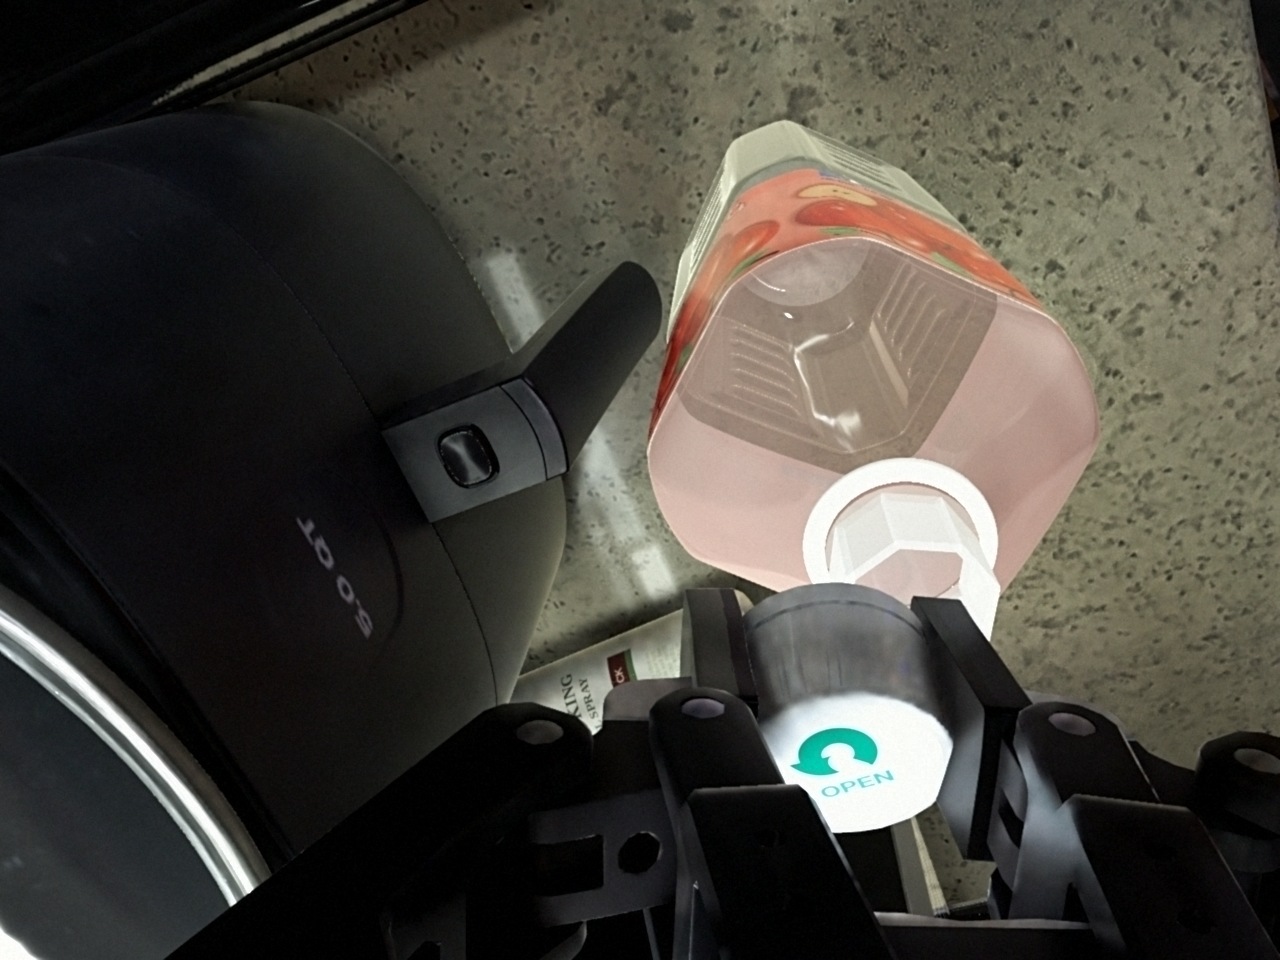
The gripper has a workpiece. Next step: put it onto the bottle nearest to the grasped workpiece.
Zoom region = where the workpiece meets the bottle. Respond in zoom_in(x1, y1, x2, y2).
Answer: zoom_in(470, 300, 1130, 960)
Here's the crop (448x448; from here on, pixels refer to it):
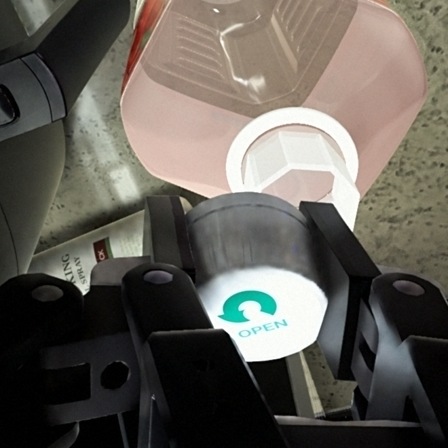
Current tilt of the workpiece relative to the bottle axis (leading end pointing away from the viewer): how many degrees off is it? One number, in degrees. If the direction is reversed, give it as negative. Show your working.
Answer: If it were straight, the workpiece would be seen about 34° from end-on
It's seen about 46° from end-on
Its back end leans 46 - 34 = 12° away from the viewer, so its leading end points toward the viewer
Answer: -12
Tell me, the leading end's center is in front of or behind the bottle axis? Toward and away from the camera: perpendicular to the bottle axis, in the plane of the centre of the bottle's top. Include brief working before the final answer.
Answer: Leading end at [240, 243], bottle at [304, 210]
Gap along the axis ≈ 6.6 mm
Pushed straight on, it lands at [238, 227]
Its miss has a component of 3.1 px away from the viewer
Scale that way ≈ 3.72 px/mm
Offset = 3.1 / 3.72 = 0.8 mm
Answer: Behind
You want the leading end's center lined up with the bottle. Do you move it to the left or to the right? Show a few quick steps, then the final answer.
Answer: Leading end at [240, 243], bottle at [304, 210]
Gap along the axis ≈ 6.6 mm
Pushed straight on, it lands at [238, 227]
Its miss has a component of 68.5 px to the left
Scale that way ≈ 4.4 px/mm
Offset = 68.5 / 4.4 = 15.6 mm
Answer: Right
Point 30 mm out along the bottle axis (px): [331, 291]
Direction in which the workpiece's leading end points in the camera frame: [0.03, -0.59, 0.81]
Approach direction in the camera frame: [0.07, -0.40, 0.91]
